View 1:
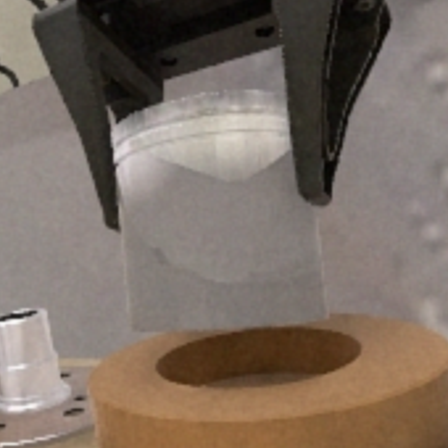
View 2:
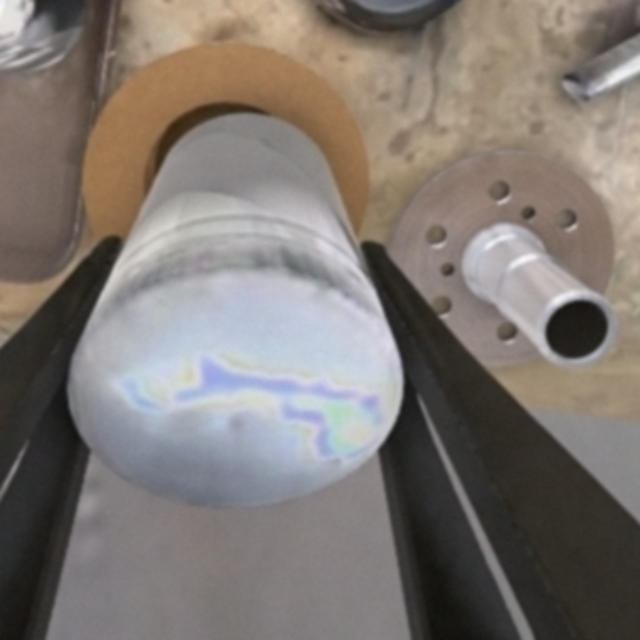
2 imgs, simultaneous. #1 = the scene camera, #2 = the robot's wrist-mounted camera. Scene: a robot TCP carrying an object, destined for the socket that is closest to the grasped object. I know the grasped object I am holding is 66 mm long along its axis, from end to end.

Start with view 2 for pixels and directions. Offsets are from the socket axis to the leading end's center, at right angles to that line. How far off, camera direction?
1.2 mm too close to the camera.
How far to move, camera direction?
1.2 mm away from the camera.
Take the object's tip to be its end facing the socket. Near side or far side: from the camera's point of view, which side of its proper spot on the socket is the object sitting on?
Near side
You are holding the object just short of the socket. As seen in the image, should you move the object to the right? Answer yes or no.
No
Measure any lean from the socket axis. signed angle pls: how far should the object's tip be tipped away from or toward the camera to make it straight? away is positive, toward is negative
+11.3°
